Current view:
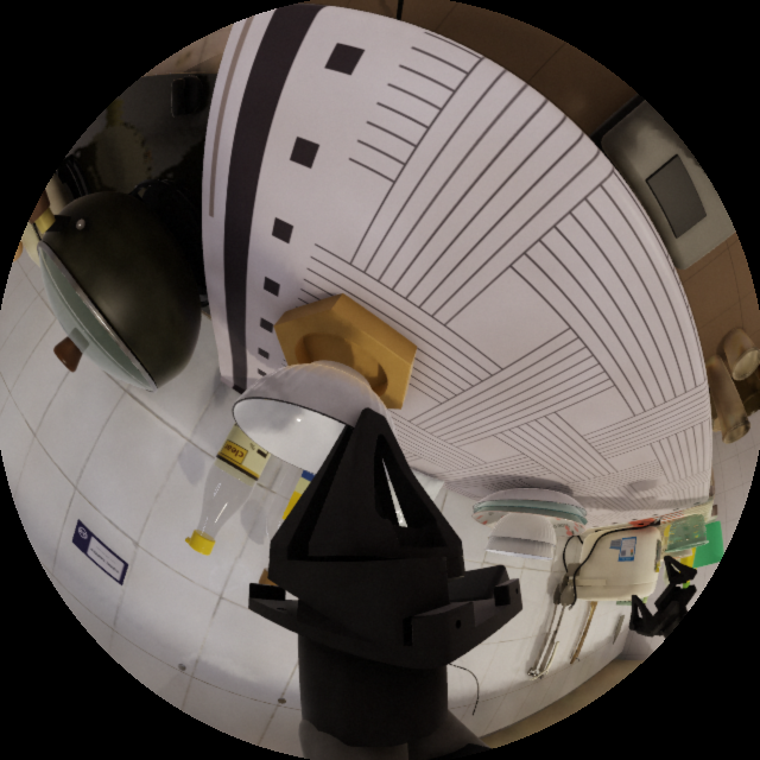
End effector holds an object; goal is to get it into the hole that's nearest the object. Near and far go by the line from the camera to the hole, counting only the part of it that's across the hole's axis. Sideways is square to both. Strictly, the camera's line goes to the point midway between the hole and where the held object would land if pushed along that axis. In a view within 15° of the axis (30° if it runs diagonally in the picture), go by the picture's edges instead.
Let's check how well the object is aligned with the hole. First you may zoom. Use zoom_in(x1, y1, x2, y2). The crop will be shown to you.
zoom_in(250, 270, 470, 490)
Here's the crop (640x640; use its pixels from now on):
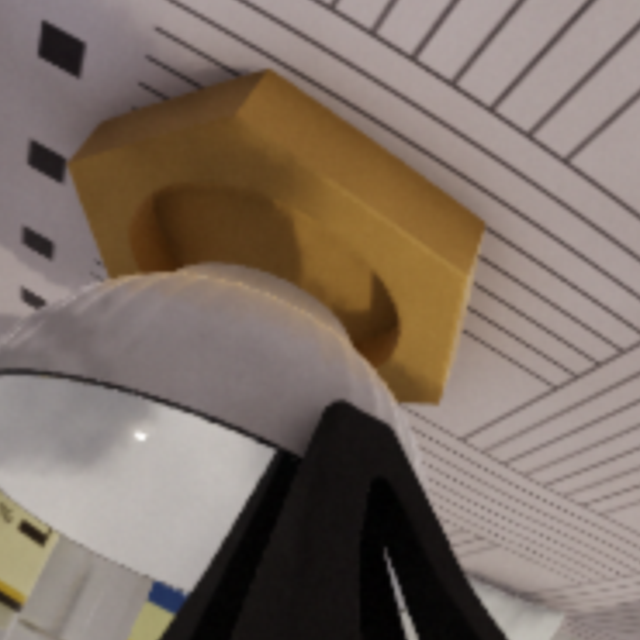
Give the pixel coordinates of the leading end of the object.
(252, 335)
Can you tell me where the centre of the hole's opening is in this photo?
(258, 291)
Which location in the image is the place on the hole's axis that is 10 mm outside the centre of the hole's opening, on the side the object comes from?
(243, 319)
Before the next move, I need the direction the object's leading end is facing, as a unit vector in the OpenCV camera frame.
[0.22, -0.76, 0.60]
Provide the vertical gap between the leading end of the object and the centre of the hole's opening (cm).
1.83 cm
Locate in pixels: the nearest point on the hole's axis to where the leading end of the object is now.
(231, 342)
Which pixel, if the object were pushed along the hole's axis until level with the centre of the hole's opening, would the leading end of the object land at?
(279, 282)
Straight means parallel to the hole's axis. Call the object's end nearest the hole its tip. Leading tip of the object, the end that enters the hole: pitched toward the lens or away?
Away
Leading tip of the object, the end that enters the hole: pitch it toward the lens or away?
Toward the lens
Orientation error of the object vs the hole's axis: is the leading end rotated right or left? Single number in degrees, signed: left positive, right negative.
4
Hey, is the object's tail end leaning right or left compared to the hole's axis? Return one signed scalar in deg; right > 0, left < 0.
4
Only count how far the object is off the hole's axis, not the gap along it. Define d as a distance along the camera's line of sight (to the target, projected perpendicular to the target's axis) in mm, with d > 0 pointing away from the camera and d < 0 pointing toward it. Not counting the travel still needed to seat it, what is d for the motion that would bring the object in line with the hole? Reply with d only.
9.6
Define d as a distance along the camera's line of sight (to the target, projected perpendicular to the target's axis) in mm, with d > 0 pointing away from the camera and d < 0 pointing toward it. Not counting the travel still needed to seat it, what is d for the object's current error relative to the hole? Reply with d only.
-9.6
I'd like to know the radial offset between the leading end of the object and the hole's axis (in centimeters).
1.04 cm
